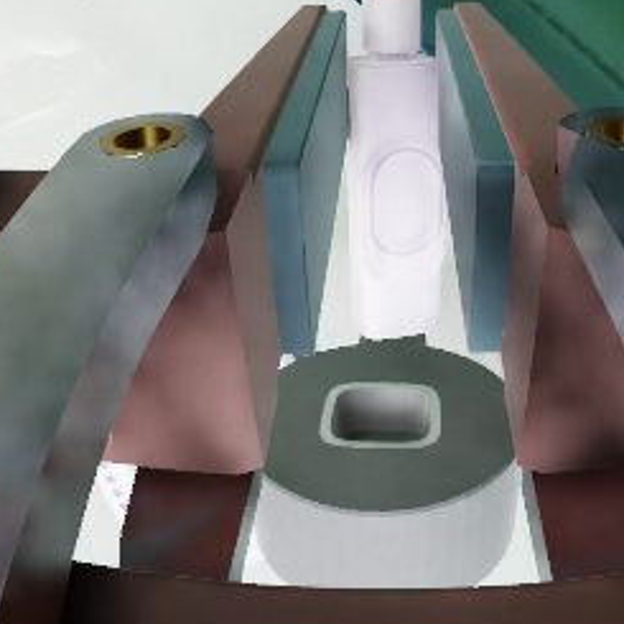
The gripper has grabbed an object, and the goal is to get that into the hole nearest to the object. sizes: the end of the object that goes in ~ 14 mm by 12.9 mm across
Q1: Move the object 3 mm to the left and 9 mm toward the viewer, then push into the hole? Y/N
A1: No. Turn the object 17° clockwise, as seen from its back end. Then make that move, and slide it straight in.

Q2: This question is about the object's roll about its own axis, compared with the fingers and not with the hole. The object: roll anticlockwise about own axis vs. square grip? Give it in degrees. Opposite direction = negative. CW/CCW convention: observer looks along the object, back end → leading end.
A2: +15

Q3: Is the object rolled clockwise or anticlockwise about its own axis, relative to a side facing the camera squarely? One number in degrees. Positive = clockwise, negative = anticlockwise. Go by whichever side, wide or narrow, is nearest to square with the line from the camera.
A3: -15
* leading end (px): (395, 321)
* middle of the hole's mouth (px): (381, 413)
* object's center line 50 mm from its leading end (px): (392, 30)
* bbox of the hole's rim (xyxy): [330, 387, 430, 442]
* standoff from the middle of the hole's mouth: 14 mm
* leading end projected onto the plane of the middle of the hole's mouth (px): (396, 384)
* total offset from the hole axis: 9 mm
